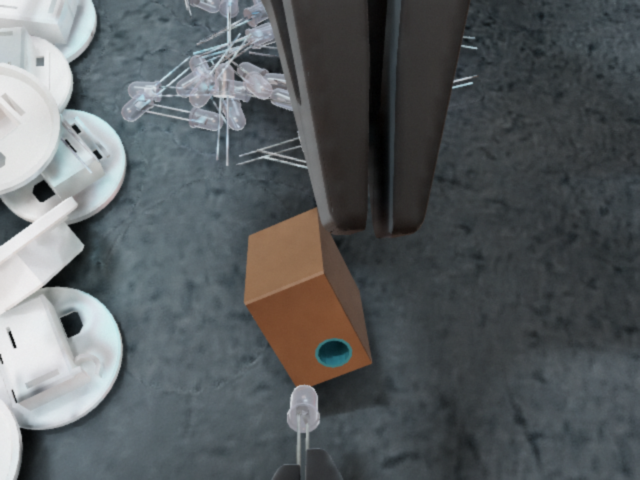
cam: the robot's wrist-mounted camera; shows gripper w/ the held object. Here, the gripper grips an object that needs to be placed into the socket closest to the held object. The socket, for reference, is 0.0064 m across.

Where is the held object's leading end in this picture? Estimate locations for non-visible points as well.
(304, 390)
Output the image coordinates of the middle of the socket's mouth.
(333, 353)
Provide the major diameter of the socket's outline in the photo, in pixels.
31
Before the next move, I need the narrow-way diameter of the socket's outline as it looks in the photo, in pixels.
24
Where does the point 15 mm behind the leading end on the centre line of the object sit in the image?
(302, 443)
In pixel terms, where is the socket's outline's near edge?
(332, 340)
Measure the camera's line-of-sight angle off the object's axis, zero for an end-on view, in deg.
34
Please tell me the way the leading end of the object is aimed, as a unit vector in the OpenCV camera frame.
[0.01, -0.38, 0.93]
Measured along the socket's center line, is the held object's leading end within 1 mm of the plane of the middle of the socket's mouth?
No
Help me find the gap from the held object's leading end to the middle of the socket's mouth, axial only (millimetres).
14.5
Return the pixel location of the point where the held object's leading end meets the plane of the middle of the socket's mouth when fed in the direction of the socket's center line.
(302, 341)
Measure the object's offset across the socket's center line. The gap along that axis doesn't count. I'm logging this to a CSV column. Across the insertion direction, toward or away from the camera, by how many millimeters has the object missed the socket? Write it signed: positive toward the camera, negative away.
3.7
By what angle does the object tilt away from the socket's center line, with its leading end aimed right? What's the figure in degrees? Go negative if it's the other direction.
3
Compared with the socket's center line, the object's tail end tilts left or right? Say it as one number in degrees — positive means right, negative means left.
-3
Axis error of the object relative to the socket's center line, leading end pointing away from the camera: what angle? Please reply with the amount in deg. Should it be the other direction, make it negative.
8
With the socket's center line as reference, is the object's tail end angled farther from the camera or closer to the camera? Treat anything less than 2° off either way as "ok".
Closer
